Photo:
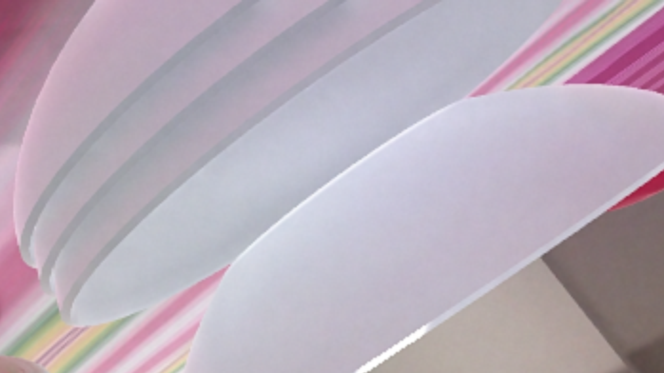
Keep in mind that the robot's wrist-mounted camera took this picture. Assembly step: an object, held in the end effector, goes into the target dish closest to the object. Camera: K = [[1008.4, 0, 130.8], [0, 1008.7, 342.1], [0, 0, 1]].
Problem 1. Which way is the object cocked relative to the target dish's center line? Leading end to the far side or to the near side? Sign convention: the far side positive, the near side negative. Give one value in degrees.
-1.2
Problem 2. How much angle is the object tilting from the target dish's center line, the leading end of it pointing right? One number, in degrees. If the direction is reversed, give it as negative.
-0.7
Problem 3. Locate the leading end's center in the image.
[345, 192]
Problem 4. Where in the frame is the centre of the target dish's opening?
[315, 160]
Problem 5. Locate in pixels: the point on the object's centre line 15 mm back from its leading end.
[410, 284]
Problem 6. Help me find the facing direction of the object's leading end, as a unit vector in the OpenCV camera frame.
[-0.56, -0.82, 0.11]
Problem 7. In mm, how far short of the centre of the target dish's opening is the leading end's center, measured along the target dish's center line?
5 mm
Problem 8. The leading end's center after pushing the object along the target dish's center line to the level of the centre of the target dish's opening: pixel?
[323, 161]
